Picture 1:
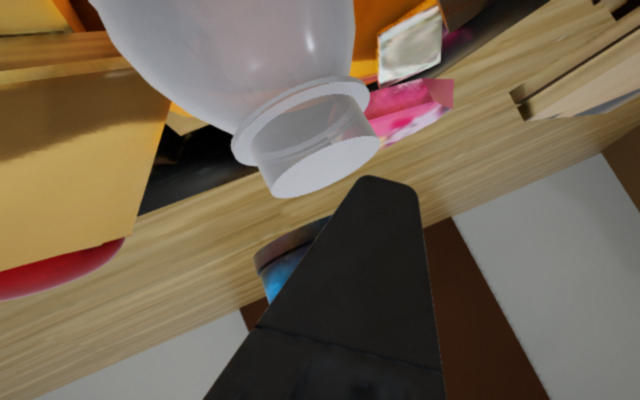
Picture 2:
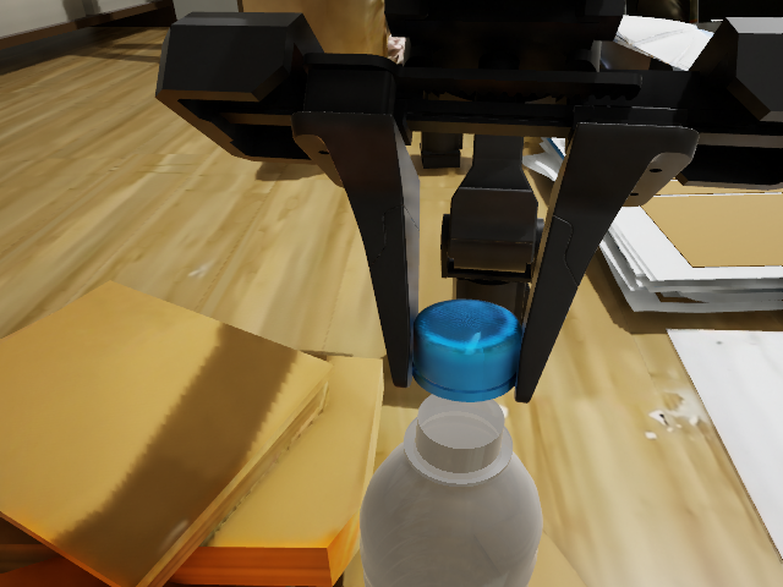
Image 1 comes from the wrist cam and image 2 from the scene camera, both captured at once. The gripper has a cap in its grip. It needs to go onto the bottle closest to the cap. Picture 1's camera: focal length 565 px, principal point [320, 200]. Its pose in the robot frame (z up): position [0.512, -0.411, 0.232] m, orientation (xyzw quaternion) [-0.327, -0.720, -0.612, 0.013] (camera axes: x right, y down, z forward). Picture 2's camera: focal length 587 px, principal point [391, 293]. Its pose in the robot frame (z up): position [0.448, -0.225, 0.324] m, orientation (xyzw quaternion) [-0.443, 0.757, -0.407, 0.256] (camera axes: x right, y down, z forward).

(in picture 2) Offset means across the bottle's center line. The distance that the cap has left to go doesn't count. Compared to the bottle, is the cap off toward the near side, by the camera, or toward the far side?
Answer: Toward the far side, 6.3 mm.
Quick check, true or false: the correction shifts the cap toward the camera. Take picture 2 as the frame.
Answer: True
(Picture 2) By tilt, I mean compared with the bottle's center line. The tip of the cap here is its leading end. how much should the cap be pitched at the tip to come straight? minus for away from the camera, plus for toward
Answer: -5°
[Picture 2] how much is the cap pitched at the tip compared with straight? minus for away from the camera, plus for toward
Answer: +5°
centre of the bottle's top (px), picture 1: [326, 169]
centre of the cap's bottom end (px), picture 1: [326, 235]
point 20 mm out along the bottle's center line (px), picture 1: [367, 252]
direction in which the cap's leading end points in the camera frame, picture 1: [-0.33, -0.90, 0.27]
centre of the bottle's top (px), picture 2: [460, 416]
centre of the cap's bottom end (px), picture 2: [464, 368]
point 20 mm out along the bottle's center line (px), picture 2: [463, 365]
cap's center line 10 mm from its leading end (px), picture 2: [465, 340]
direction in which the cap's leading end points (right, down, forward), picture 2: [0.02, 0.89, 0.46]
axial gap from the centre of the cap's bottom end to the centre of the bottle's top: 13.4 mm
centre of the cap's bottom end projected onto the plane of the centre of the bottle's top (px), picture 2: [462, 402]
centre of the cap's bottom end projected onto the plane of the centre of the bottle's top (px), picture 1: [299, 179]
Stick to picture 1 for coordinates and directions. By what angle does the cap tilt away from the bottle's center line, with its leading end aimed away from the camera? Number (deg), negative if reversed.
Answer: +1
